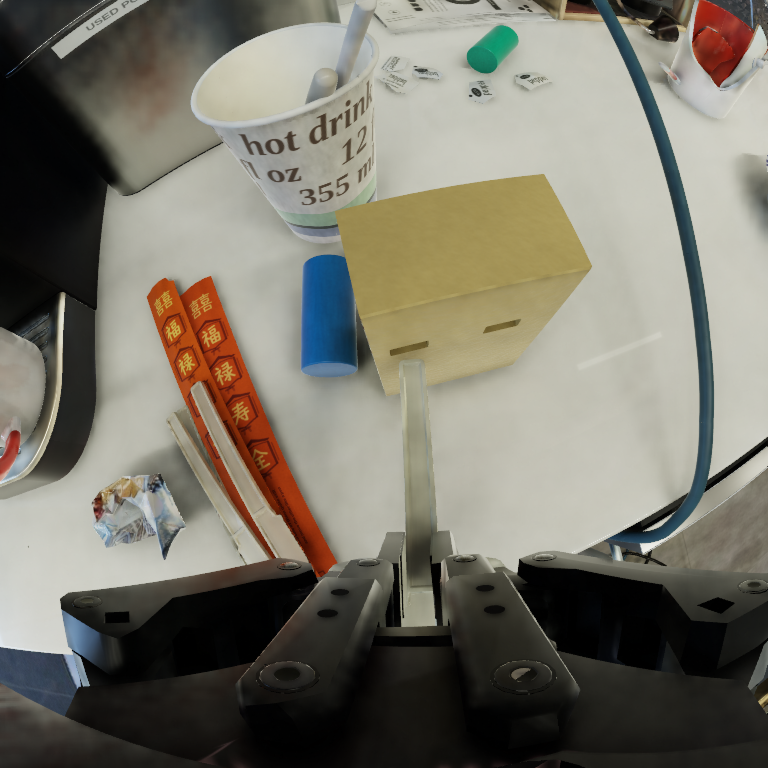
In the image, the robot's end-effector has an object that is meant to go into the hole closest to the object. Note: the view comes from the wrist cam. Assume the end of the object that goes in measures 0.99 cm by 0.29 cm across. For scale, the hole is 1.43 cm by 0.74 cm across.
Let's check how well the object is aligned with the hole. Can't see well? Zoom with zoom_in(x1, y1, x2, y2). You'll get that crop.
zoom_in(340, 330, 470, 460)
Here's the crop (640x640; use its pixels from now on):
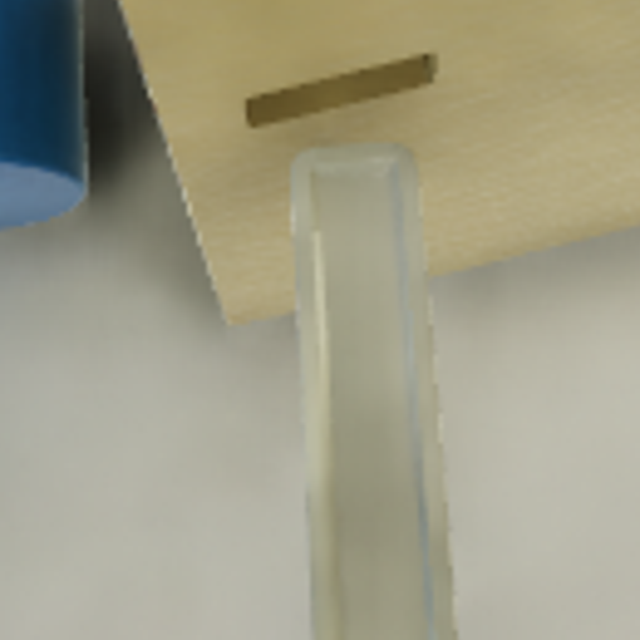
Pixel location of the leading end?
(352, 149)
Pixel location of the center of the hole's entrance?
(341, 90)
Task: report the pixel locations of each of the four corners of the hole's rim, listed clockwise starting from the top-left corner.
(243, 98), (438, 50), (434, 83), (248, 129)
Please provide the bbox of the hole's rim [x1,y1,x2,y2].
[243, 50, 438, 129]
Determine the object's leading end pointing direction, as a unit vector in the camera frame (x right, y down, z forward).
[-0.05, -0.97, 0.23]
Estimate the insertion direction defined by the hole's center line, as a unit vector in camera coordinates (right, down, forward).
[-0.23, -0.94, 0.24]
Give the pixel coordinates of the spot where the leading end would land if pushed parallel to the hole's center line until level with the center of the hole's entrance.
(342, 110)
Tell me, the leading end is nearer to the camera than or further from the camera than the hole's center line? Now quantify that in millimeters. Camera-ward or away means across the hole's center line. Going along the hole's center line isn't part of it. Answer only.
4.8 mm further
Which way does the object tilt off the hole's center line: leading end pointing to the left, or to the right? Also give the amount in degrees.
11° right
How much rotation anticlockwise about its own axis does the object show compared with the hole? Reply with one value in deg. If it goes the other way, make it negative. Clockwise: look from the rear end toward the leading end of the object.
1
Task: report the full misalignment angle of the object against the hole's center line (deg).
11
